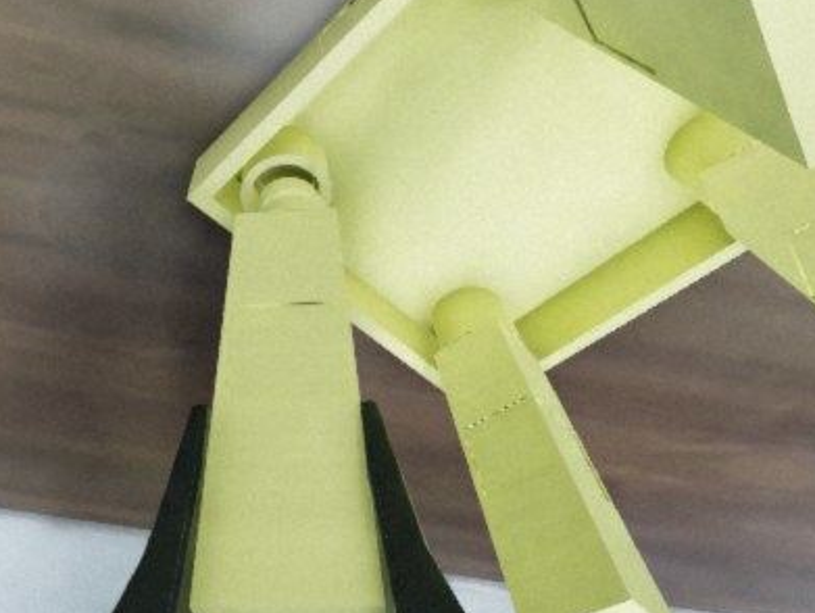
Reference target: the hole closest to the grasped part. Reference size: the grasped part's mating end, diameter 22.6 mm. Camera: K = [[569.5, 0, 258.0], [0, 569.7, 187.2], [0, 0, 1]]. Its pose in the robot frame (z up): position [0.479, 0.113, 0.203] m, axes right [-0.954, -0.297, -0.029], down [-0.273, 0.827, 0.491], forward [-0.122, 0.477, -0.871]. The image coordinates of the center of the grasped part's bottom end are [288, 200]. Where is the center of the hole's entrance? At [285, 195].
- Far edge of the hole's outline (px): [286, 225]
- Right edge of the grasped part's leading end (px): [319, 200]
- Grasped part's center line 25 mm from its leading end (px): [289, 248]
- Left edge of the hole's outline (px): [250, 196]
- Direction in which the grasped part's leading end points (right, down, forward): [0.04, -0.57, 0.82]
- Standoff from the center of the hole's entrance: 4 mm
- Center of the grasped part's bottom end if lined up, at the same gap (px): [286, 201]
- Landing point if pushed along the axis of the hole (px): [288, 195]
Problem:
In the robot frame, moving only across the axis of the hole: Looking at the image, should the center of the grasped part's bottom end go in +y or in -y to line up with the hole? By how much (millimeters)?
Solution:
1 mm +y
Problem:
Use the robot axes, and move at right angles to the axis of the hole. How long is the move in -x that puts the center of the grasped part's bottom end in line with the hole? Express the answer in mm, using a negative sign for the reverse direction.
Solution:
-1
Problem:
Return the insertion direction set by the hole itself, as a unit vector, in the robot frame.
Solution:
[0.00, 0.00, -1.00]
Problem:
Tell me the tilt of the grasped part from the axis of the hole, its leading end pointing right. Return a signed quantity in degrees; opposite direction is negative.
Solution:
1
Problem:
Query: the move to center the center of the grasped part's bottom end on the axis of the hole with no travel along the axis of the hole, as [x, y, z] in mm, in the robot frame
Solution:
[0.8, 0.5, 0.0]
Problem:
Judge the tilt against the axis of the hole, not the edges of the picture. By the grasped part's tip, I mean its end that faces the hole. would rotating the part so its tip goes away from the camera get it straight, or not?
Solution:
yes
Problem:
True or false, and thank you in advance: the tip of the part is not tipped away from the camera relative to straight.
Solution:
True
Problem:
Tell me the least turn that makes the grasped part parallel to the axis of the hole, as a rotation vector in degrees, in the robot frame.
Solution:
[5, 1, 0]
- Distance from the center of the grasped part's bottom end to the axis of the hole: 1 mm
